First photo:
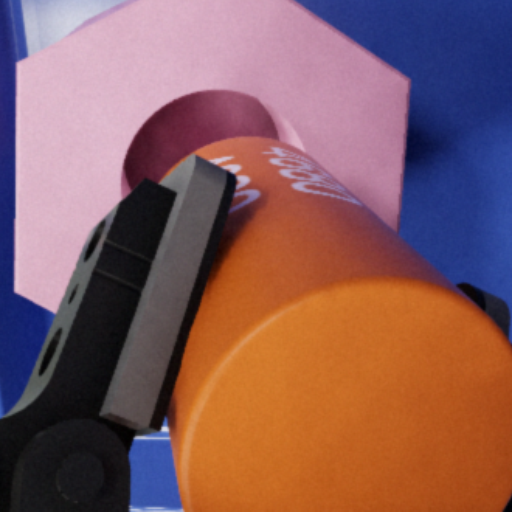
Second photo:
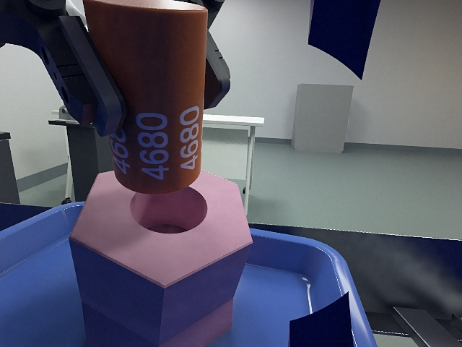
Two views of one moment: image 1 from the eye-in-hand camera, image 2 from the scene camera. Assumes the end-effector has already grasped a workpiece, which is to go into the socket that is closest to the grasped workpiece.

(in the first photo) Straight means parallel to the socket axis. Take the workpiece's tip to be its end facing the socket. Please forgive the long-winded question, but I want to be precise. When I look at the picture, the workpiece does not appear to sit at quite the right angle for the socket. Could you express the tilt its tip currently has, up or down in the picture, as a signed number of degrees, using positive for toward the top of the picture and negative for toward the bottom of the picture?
+5°
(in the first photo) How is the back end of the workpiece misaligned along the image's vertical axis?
Tilted down
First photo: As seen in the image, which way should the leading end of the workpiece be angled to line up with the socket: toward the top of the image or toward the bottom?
bottom
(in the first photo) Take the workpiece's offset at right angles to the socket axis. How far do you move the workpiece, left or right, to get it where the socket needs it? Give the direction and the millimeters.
3 mm left
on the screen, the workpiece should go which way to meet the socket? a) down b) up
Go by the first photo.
b
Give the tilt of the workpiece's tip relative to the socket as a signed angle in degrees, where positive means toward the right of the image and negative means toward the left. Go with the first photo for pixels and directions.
-3°
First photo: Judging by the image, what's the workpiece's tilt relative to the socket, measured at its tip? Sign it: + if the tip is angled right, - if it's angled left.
-3°
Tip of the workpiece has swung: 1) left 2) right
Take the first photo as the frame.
1
